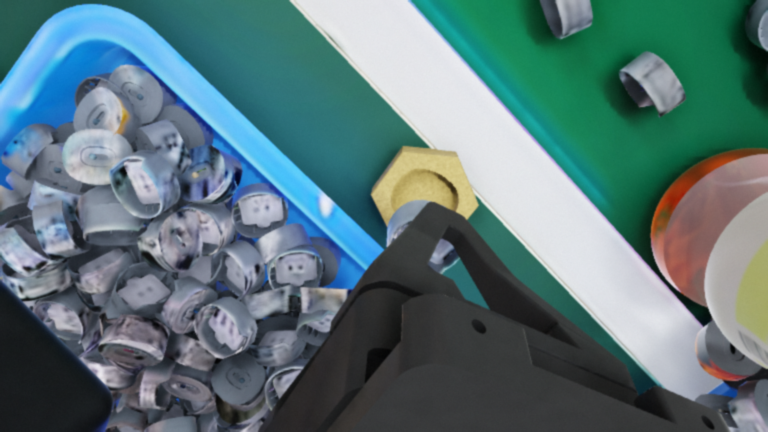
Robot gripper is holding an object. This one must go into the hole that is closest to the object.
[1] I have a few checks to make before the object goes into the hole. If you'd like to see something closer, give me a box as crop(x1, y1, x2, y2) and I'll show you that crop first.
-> crop(310, 110, 510, 310)
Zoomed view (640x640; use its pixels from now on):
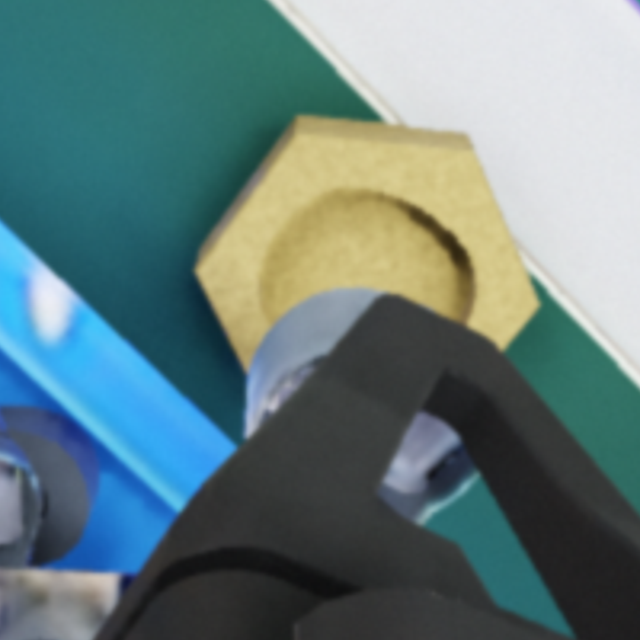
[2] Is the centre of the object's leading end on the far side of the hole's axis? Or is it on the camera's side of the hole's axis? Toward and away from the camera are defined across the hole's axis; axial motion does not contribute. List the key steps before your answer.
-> Leading end at [369, 387], hole at [366, 289]
Gap along the axis ≈ 62.3 mm
Pushed straight in, it lands at [361, 232]
Its miss has a component of 57.4 px towards the camera
Scale that way ≈ 6.23 px/mm
Offset = 57.4 / 6.23 = 9.2 mm
Final answer: camera's side
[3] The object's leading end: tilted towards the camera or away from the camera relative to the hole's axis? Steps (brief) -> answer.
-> Leading end at [369, 387]
10 mm back along its center line: [372, 438]
If it were straight, that would be at [370, 422]
The difference has a component of 17.0 px away from the camera
At about 8.32 px/mm, that's 17.0 / 8.32 = 2.0 mm
Its back end leans asin(2.0 / 10) = 12° that way, so its leading end points towards the camera
Final answer: towards
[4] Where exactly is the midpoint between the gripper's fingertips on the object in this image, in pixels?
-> [366, 412]
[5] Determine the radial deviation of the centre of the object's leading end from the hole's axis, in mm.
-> 9.2 mm
